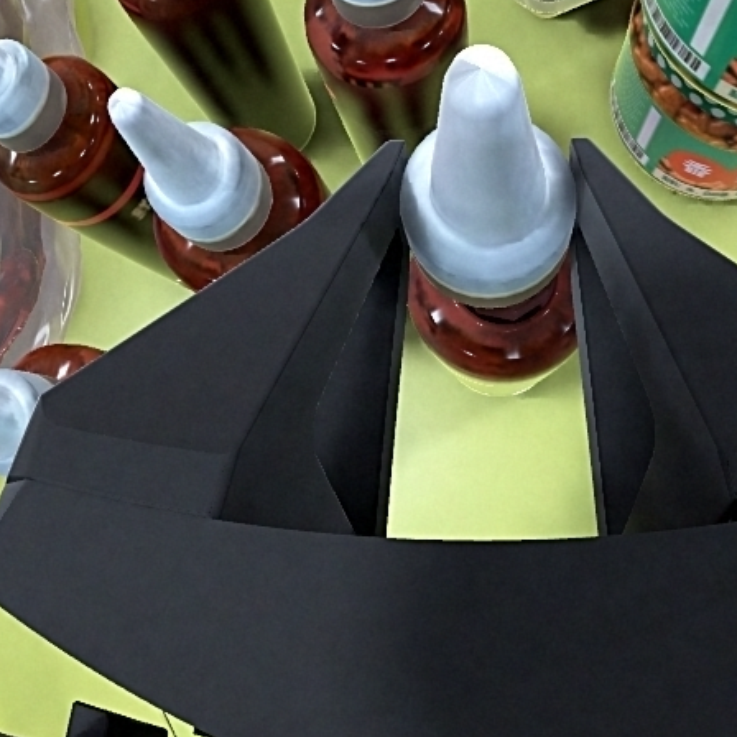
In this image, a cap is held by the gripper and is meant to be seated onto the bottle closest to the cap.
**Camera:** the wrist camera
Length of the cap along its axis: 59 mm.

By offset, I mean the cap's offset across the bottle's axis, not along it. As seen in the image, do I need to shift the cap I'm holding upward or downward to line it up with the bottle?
upward
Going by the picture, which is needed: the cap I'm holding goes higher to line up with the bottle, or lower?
higher
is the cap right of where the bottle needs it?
no
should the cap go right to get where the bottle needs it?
yes
